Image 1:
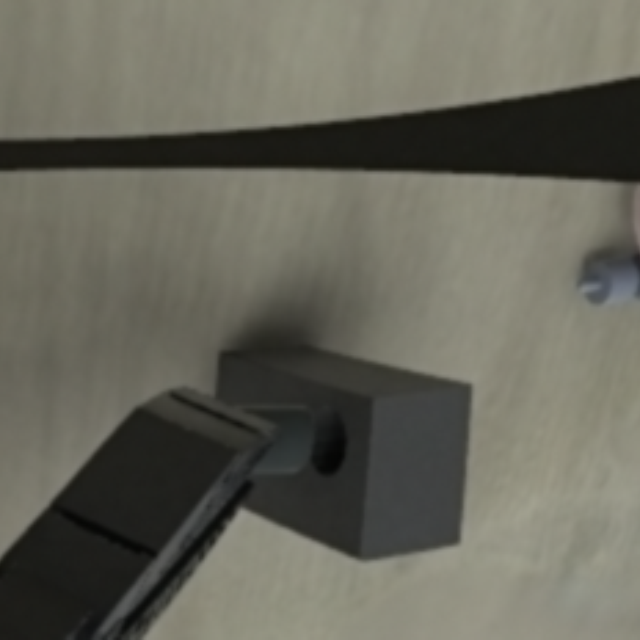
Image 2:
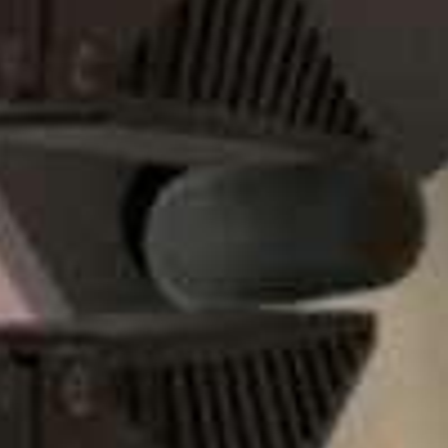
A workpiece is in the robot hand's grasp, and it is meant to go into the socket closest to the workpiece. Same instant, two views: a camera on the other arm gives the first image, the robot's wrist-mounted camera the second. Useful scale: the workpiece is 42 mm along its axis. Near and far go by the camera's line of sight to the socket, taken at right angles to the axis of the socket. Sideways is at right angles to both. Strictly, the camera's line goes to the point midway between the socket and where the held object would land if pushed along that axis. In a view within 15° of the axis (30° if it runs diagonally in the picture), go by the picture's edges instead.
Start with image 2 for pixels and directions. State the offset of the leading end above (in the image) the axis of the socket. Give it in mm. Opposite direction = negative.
-2.7
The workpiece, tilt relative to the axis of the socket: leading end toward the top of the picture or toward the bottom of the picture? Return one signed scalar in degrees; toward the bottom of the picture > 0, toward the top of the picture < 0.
+1
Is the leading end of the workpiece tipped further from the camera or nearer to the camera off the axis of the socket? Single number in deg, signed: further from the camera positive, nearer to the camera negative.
-13
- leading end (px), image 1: (303, 439)
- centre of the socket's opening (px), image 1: (326, 441)
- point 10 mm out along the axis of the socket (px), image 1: (289, 445)
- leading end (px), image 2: (199, 240)
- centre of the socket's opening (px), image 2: (186, 220)
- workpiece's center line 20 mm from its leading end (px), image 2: (282, 240)
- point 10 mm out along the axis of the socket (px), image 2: (210, 220)
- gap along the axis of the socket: 7.5 mm
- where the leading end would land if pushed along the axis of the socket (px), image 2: (182, 240)
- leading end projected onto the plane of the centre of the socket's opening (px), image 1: (331, 436)
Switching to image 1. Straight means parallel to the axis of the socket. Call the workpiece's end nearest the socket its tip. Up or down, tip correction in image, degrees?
Up 9°
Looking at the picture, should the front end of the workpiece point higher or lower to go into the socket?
higher
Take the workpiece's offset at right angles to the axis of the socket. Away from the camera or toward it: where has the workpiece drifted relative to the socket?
Toward it
